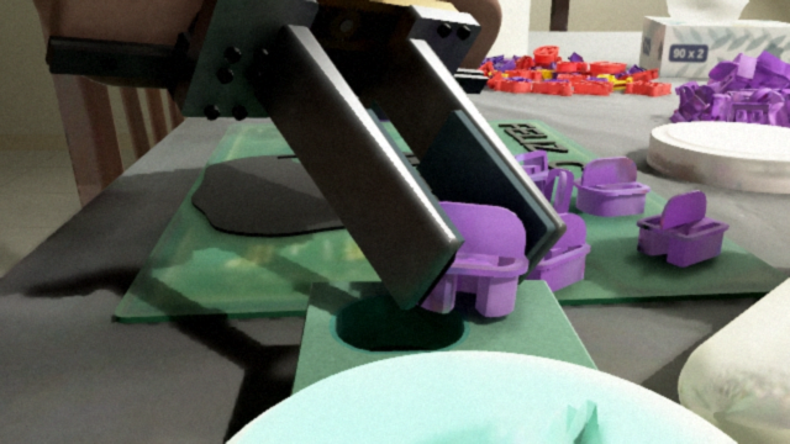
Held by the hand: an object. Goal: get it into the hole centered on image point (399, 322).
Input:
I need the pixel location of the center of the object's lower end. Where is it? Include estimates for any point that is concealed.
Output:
(460, 297)
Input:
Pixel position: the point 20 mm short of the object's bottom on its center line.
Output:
(471, 217)
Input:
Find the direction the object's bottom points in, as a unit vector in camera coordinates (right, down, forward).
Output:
[-0.09, 0.97, 0.24]
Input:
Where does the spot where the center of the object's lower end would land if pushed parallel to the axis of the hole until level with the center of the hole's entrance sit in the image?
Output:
(460, 304)
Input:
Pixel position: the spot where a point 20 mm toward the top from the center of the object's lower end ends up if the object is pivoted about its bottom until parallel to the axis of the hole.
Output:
(464, 219)
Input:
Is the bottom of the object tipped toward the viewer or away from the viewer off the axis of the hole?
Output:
toward
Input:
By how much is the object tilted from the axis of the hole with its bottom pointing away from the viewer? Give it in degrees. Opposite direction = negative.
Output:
-5
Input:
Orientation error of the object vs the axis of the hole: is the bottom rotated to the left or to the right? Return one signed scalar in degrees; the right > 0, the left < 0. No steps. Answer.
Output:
-5
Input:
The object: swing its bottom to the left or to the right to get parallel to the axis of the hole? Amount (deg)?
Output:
right, 5°
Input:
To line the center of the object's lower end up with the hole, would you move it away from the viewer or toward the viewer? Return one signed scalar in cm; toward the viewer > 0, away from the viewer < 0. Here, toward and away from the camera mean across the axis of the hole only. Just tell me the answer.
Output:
1.03
